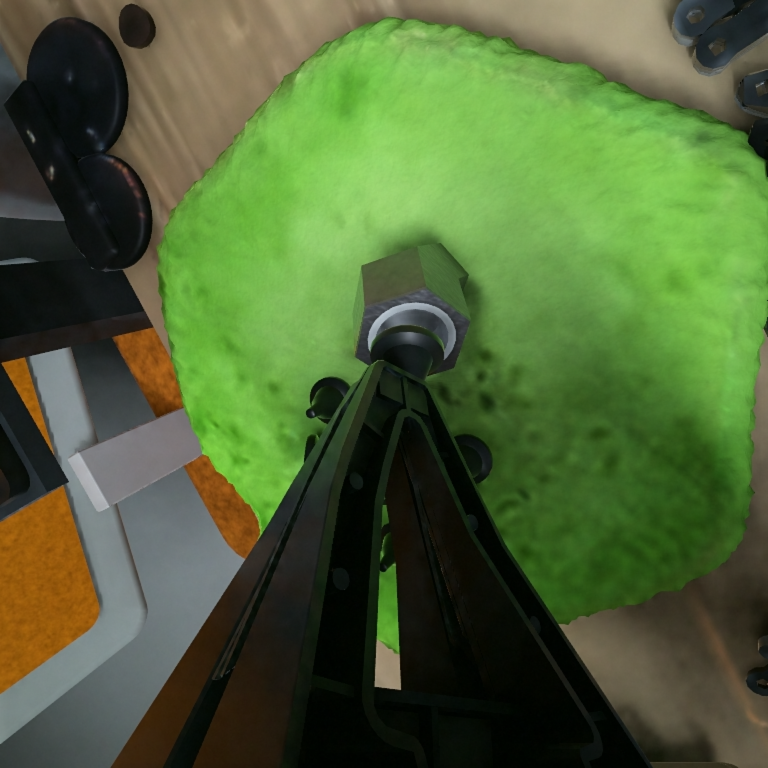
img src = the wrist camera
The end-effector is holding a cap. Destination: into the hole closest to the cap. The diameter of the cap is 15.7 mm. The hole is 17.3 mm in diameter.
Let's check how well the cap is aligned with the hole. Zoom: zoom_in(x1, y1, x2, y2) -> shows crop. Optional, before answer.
zoom_in(320, 220, 510, 410)
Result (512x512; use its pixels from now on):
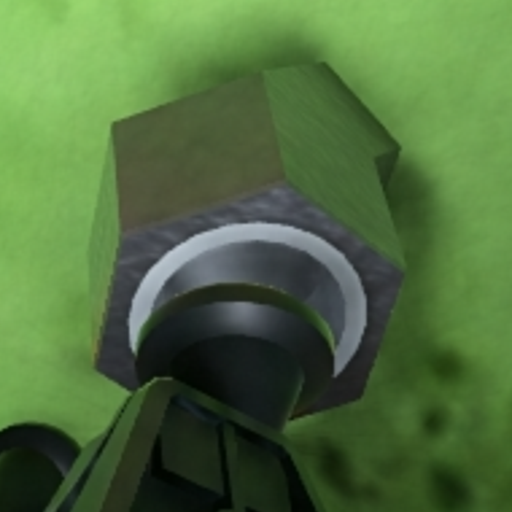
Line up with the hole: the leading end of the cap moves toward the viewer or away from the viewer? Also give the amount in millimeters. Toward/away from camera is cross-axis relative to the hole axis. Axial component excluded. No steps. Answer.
away, 6.9 mm
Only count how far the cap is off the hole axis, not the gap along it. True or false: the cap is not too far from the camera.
True
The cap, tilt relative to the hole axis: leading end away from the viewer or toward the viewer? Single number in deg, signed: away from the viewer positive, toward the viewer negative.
-12
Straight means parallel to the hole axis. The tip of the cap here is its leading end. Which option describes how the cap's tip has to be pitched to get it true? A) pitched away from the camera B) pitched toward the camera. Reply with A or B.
A
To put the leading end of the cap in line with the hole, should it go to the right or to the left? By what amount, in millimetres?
right, 1.3 mm
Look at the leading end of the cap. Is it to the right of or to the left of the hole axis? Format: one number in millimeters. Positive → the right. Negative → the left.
-1.3
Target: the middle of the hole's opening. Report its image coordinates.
(247, 323)
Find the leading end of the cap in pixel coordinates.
(234, 341)
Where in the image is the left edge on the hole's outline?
(149, 339)
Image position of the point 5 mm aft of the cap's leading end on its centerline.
(234, 391)
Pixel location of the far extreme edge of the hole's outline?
(259, 397)
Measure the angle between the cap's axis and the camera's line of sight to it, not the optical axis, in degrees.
50°
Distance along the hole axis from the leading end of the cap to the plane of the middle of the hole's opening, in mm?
11.1 mm
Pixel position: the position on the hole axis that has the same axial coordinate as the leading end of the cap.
(261, 404)
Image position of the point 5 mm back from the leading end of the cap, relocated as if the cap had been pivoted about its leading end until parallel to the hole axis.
(241, 381)
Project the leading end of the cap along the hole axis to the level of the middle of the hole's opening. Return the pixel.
(222, 261)
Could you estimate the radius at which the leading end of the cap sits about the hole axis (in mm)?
7.1 mm
